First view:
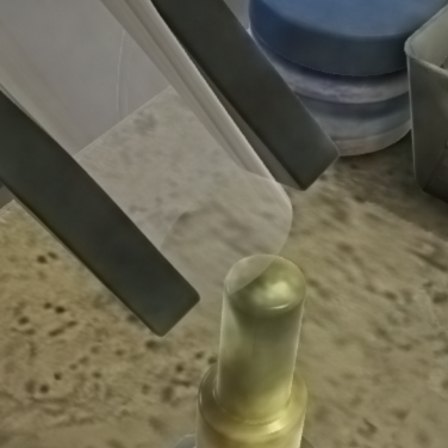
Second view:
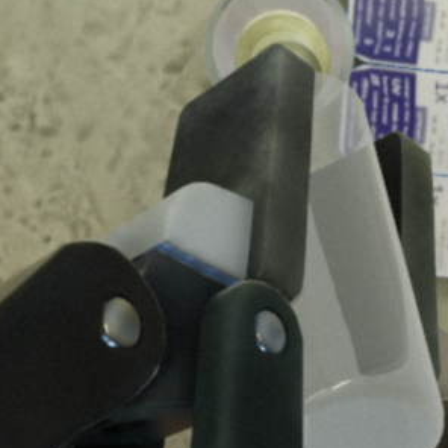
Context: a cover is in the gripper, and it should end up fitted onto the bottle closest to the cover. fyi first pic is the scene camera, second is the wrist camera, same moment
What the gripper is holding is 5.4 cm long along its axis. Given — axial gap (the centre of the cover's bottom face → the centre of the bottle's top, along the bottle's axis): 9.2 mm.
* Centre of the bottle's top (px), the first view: (266, 281)
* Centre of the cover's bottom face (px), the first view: (223, 238)
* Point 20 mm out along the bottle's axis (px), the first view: (274, 180)
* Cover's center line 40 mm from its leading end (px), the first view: (48, 16)
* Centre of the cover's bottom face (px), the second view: (297, 125)
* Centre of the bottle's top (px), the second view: (285, 78)
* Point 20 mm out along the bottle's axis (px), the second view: (288, 95)
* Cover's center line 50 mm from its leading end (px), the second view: (346, 414)
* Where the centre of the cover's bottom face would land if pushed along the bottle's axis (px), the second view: (295, 116)
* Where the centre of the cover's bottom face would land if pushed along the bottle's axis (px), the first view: (221, 283)

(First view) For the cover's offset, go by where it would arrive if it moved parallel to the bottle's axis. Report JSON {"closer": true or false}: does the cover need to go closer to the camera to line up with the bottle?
{"closer": false}

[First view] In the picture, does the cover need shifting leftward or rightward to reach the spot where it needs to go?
It needs shifting rightward.

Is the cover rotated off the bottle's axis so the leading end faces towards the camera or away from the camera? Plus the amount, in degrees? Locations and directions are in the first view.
Away, 1°

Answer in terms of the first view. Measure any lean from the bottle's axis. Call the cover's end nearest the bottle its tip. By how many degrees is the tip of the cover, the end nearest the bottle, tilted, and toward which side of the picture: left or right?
30° to the right

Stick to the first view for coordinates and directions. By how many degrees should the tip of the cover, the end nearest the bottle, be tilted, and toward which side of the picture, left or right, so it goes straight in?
30° to the left

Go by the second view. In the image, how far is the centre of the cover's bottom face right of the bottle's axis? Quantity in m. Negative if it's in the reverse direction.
0.0016

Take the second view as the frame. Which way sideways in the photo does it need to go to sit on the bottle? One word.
left

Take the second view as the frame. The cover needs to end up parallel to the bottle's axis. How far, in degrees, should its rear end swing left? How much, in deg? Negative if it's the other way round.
5

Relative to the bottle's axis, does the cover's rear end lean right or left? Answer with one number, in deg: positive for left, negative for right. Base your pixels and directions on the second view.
-5

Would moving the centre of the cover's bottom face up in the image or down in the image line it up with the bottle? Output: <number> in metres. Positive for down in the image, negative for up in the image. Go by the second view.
-0.0062

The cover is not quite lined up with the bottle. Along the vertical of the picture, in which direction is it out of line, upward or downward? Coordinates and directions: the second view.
Downward
